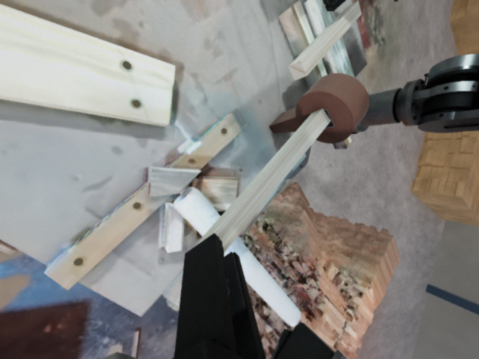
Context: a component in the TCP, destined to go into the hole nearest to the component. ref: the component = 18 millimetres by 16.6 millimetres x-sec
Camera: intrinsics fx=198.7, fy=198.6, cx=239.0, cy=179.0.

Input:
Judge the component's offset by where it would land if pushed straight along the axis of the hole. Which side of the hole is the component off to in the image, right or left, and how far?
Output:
Left, 3 mm
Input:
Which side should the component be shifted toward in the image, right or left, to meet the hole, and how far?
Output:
Right, 3 mm
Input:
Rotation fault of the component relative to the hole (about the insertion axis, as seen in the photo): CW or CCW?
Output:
CCW
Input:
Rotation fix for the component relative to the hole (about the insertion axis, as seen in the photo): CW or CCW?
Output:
CW
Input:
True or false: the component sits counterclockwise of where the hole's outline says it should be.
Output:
True.
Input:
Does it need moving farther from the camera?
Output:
Yes.
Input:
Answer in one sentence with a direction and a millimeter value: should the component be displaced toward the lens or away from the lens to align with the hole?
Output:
It should be displaced 3 mm away from the lens.
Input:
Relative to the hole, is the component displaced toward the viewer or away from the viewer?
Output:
Toward the viewer
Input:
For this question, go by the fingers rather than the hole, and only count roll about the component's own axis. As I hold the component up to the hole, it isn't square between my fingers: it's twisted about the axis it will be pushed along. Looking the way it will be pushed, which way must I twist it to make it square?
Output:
Clockwise
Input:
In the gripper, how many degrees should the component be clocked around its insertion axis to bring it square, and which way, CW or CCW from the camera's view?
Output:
11.4° CW
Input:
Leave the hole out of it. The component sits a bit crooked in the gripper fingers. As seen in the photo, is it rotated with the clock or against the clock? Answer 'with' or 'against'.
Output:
against
